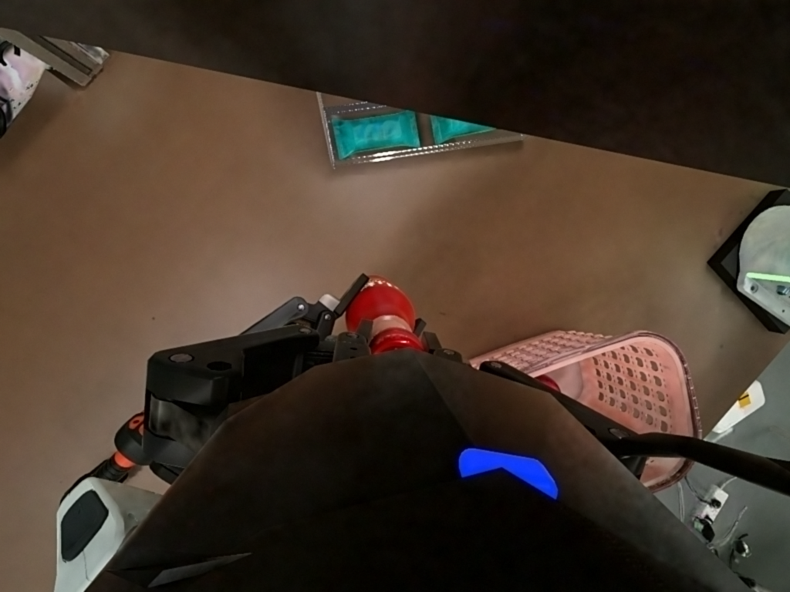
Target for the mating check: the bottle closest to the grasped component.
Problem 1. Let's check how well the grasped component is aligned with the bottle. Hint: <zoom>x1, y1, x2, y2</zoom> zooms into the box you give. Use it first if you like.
<zoom>340, 310, 440, 410</zoom>
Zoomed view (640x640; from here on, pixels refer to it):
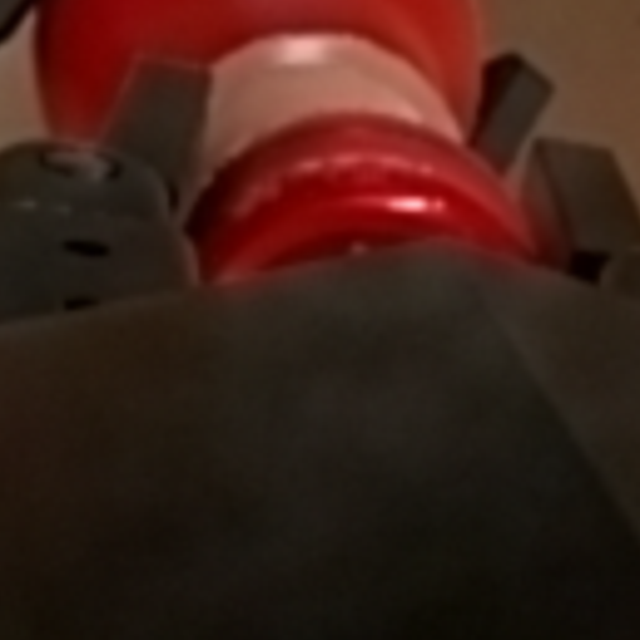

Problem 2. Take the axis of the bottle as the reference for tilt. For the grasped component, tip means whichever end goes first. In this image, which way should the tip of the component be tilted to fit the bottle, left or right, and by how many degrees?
Left, 5 degrees

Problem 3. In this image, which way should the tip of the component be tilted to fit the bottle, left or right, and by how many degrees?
Left, 5 degrees

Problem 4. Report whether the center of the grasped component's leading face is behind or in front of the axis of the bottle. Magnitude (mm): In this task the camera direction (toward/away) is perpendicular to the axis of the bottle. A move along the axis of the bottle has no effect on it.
Behind, 0.6 mm

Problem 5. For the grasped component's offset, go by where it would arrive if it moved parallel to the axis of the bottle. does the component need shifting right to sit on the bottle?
no

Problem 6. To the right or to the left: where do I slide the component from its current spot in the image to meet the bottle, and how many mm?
To the left, 0.7 mm
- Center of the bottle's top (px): [332, 248]
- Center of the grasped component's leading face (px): [354, 284]
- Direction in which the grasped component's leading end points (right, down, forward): [-0.02, -0.14, 0.99]
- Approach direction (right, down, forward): [-0.11, -0.13, 0.98]
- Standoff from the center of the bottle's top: 8.8 mm
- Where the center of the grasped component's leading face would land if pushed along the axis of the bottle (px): [342, 251]
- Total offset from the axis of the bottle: 0.9 mm
